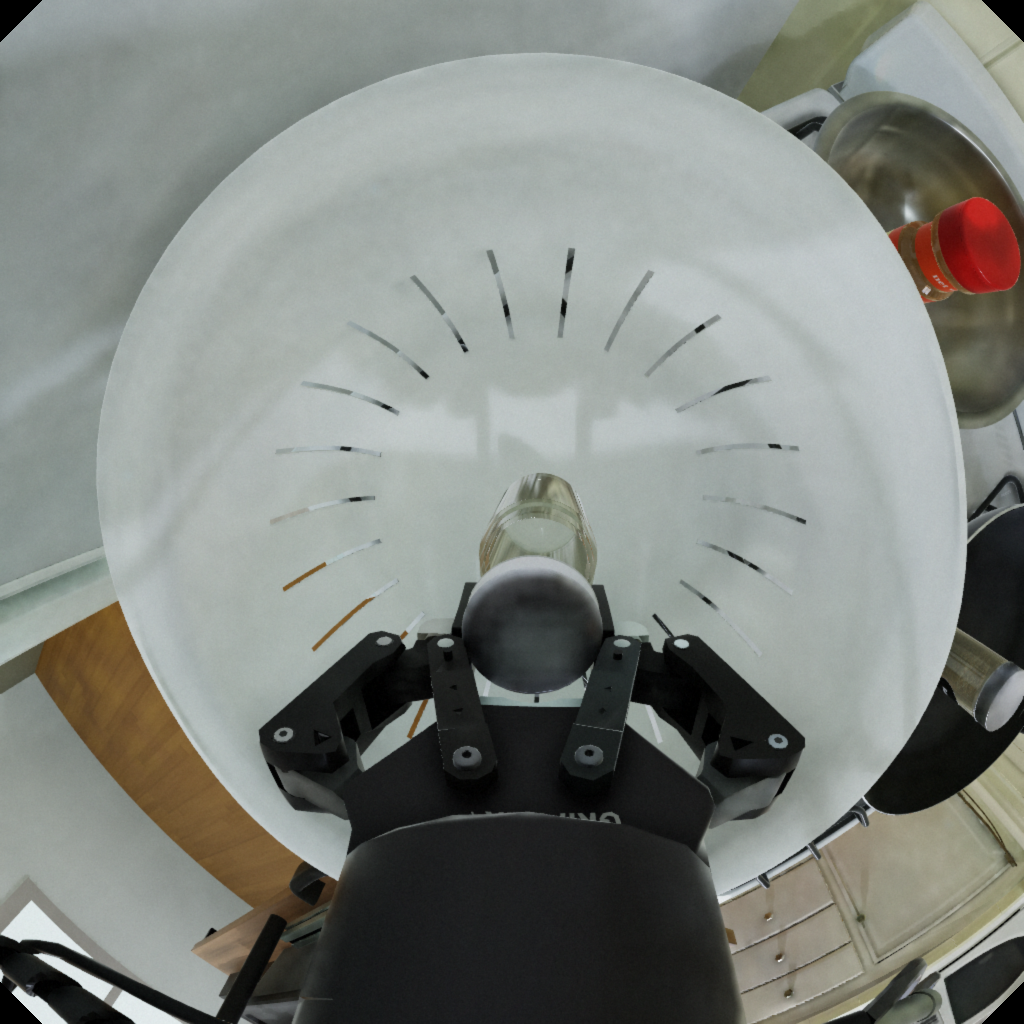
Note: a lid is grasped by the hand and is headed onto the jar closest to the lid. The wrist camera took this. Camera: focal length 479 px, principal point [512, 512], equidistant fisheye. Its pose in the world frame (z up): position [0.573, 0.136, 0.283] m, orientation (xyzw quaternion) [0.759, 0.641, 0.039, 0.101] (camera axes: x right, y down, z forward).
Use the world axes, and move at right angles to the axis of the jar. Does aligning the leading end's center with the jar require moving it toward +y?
Yes
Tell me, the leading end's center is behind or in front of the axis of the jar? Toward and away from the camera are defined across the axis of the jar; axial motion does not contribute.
Behind
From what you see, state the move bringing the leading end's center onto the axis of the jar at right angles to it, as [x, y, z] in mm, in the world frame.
[-15.7, 3.9, 0.0]
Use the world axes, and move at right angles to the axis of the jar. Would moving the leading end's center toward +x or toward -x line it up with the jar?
-x
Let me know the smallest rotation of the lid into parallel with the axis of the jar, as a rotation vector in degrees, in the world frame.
[1, 1, 0]
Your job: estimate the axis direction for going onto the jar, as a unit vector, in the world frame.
[0.00, 0.00, -1.00]
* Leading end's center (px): [532, 618]
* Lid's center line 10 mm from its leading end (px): [532, 630]
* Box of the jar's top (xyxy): [480, 513, 595, 622]
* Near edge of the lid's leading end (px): [537, 554]
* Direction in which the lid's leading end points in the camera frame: [0.06, -0.18, 0.98]
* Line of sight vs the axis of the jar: 18.7 degrees
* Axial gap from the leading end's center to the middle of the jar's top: 3.5 mm
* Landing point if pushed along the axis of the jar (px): [533, 614]
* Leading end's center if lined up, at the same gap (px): [536, 573]
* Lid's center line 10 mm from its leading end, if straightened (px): [531, 631]
